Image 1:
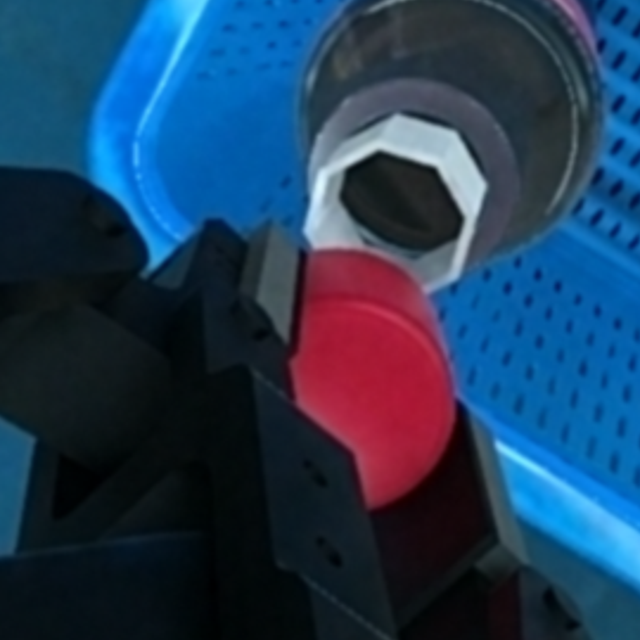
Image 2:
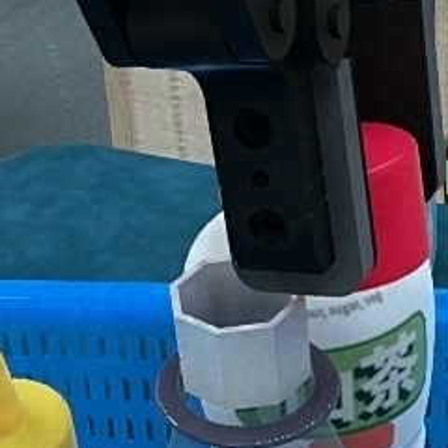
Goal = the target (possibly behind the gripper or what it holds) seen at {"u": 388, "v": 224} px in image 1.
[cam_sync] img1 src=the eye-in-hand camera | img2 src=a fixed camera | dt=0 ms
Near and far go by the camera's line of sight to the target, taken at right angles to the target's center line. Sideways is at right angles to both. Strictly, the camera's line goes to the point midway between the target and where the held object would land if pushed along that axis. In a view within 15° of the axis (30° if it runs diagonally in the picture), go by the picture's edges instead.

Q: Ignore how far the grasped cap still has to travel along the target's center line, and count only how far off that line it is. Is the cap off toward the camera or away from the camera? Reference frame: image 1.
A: away from the camera

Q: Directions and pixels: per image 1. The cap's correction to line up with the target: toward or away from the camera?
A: Toward

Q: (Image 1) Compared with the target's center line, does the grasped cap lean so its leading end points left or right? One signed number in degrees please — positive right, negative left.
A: -11

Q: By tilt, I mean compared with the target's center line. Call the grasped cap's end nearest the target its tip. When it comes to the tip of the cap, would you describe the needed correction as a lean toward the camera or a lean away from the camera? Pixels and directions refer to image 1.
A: Toward

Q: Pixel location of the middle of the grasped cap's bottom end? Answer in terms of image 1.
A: (336, 349)

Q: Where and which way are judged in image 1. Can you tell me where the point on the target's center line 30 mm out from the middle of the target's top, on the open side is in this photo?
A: (349, 296)

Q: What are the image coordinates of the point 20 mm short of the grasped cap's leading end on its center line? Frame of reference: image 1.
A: (338, 410)

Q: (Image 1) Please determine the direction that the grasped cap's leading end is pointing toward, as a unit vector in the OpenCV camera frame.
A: [-0.05, -0.23, 0.97]

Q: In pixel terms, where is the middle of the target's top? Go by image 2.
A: (235, 291)

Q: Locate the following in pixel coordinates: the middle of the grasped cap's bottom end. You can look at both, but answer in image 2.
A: (339, 257)

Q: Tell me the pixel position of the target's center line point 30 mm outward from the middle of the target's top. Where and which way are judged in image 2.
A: (220, 147)

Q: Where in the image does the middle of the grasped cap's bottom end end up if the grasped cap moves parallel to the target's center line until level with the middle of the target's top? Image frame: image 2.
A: (340, 284)

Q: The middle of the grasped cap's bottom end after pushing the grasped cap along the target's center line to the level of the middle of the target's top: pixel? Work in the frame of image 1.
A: (343, 334)
